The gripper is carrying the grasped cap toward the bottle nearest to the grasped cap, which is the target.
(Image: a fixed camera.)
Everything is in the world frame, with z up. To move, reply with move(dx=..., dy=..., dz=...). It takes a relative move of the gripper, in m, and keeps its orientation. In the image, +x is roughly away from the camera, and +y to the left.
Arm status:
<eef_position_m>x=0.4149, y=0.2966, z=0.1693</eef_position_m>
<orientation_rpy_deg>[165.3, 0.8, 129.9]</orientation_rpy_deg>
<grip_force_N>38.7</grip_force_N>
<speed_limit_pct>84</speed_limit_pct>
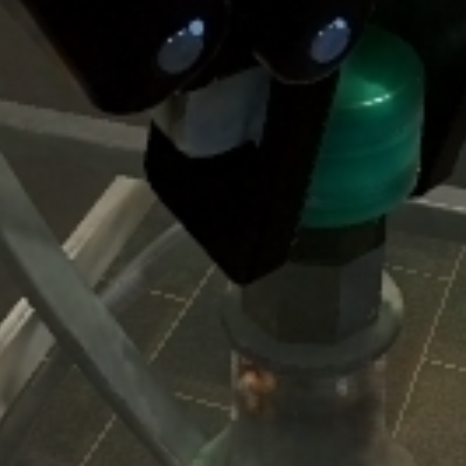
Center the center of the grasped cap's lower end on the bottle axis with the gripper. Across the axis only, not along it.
move(dx=0.0017, dy=0.0003, dz=0.0000)
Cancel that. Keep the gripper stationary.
move(dx=0.0000, dy=0.0000, dz=0.0000)
